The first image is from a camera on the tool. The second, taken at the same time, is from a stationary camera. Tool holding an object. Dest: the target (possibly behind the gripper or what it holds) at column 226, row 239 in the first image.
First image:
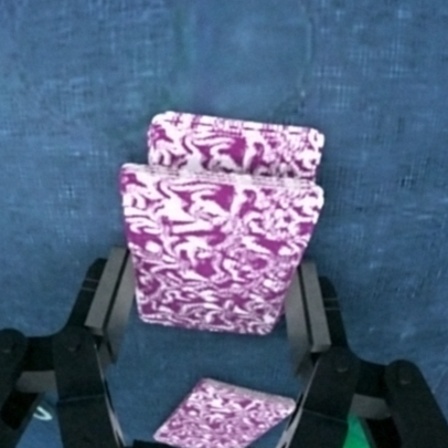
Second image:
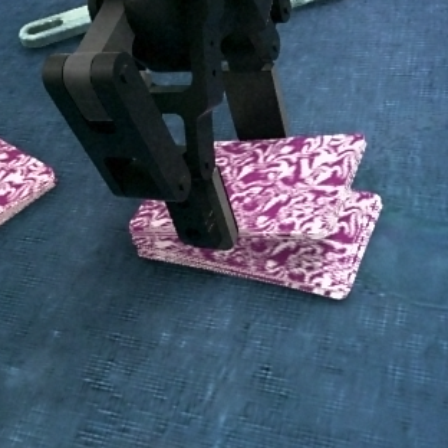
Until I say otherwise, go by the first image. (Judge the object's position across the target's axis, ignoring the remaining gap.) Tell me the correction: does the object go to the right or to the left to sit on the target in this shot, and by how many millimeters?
To the right, 4.2 millimeters

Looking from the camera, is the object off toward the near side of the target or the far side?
Far side

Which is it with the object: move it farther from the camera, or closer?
Move it closer to the camera, 4.1 mm.

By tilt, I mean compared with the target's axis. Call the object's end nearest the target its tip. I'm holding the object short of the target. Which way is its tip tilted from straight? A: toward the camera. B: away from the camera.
A
